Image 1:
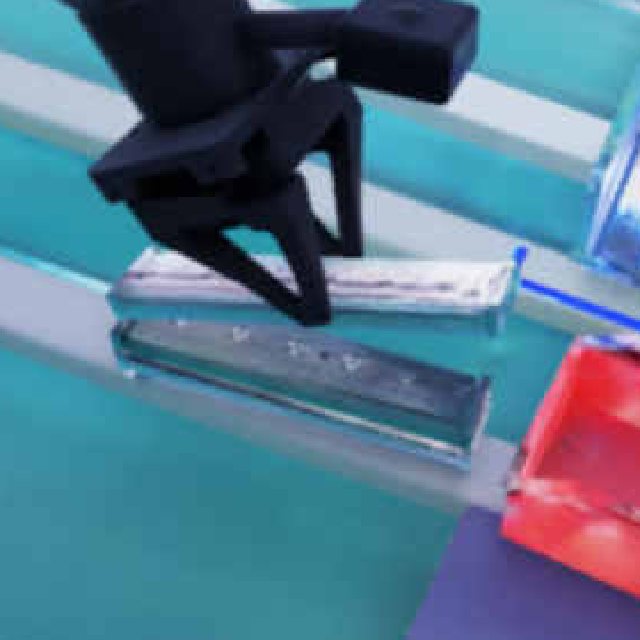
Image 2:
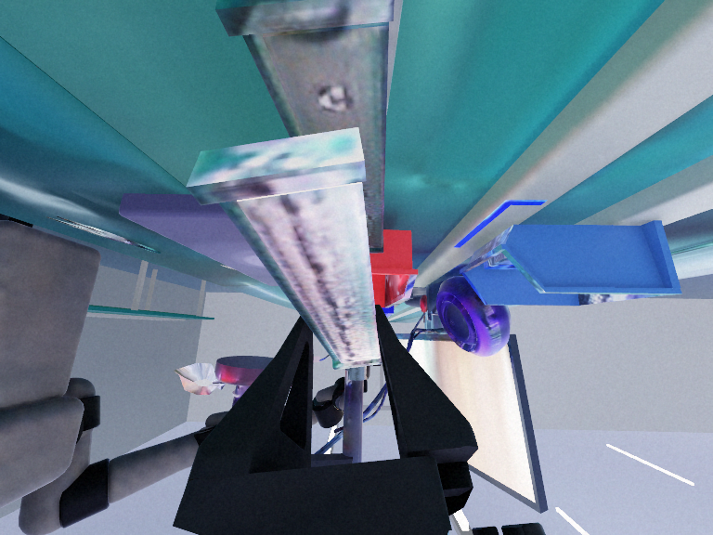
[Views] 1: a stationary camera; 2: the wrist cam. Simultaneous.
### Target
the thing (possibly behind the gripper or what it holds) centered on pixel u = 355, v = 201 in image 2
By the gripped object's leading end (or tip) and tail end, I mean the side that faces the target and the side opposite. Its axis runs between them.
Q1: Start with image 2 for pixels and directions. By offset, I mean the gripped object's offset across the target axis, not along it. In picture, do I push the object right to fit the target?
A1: Yes

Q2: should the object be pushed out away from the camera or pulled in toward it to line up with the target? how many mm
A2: pulled in toward the camera, 9.1 mm

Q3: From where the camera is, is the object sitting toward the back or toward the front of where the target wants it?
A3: back

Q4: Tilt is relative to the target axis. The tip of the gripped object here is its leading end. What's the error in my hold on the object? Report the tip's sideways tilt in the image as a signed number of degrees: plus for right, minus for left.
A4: -5°

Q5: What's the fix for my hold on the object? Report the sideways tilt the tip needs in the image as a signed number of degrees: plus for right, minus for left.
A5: 5°

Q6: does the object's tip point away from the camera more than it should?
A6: yes
